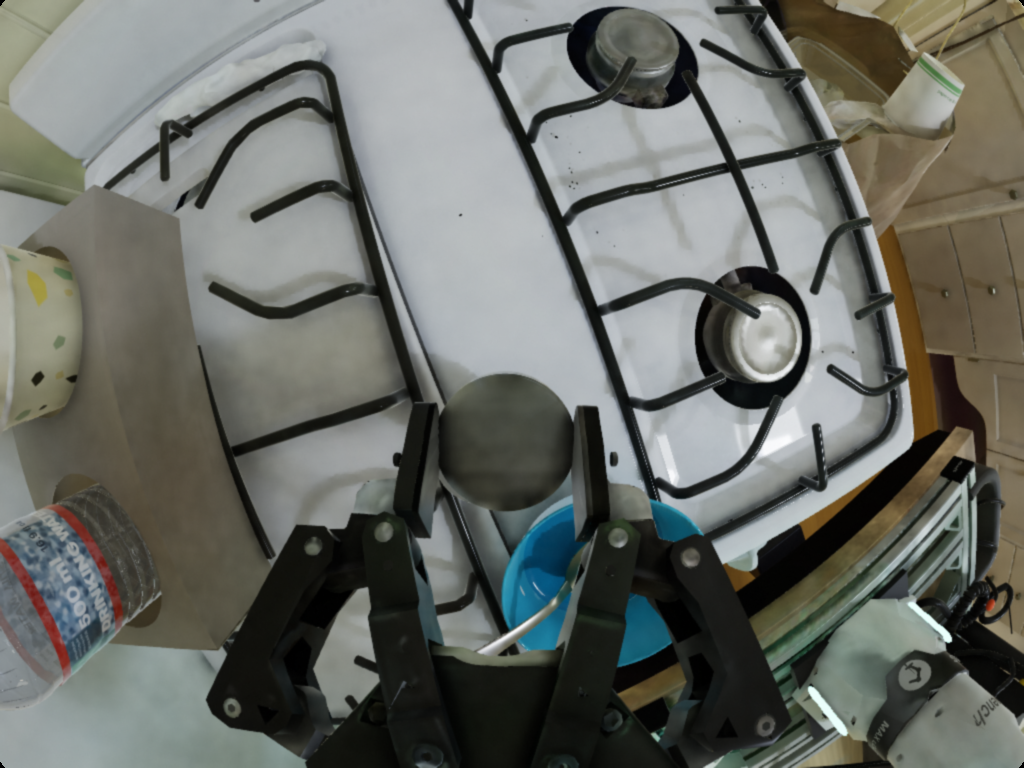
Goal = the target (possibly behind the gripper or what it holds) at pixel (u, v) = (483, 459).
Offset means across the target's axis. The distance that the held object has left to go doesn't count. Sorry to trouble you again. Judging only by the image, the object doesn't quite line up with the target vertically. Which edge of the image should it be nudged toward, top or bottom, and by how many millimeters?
Bottom, 12.1 mm

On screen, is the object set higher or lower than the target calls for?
higher

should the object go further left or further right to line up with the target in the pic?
further left

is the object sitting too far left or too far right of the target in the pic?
too far right
